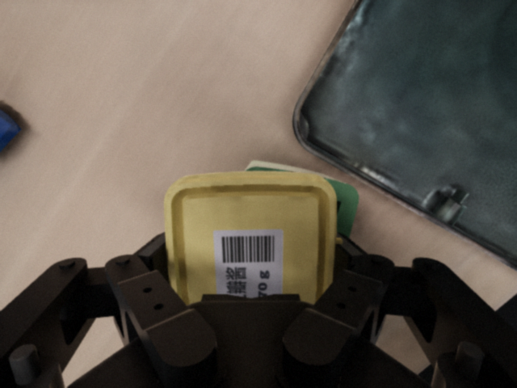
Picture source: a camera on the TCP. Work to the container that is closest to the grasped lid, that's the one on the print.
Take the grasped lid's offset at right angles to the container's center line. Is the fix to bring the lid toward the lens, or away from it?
Away from the lens, 7.7 mm.

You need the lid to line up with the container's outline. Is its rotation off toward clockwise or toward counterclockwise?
It's off toward counterclockwise.

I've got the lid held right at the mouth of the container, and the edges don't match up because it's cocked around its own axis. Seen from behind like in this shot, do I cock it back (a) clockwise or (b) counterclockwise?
a

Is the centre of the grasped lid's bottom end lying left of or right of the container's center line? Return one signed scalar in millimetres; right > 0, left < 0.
-17.7

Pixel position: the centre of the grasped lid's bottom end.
(255, 266)

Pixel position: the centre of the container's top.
(287, 243)

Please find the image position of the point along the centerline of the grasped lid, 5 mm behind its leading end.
(255, 272)

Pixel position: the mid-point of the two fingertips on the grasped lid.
(252, 235)

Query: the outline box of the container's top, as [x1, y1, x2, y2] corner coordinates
[216, 161, 365, 312]

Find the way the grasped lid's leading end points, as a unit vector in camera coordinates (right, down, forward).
[-0.03, -0.27, 0.96]

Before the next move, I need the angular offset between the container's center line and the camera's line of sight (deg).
27

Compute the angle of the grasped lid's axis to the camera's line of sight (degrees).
30

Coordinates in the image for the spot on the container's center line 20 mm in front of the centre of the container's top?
(291, 261)

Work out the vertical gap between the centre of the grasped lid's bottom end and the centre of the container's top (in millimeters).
32.5

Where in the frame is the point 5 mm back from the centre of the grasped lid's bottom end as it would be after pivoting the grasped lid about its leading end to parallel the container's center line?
(255, 272)

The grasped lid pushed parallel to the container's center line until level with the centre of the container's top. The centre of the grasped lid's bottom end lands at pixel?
(254, 236)

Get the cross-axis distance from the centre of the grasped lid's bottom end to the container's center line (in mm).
19.3
